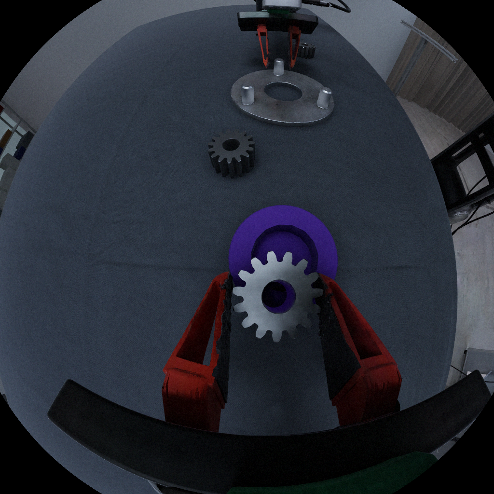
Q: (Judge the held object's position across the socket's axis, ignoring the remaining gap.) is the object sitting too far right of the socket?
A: no

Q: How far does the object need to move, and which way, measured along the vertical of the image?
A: 22.7 mm toward the top
